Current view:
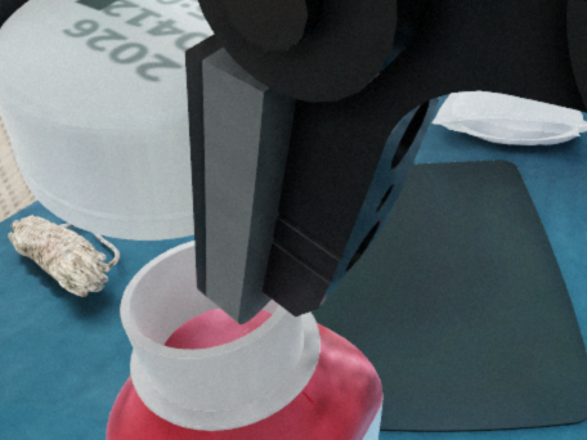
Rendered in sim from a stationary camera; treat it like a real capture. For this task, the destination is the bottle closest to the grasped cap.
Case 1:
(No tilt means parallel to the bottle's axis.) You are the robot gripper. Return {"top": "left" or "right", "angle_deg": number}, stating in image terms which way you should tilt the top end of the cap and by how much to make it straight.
{"top": "left", "angle_deg": 7}

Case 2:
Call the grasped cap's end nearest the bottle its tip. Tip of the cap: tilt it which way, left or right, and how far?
7° to the right

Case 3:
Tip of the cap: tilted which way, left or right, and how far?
7° to the left

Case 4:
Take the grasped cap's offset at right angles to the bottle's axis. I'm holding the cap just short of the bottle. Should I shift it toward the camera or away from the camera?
I should shift it away from the camera.

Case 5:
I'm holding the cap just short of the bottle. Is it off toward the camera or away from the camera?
It's off toward the camera.

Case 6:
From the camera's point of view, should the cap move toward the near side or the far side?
Toward the far side.

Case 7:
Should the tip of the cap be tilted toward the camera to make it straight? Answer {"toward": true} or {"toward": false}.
{"toward": true}
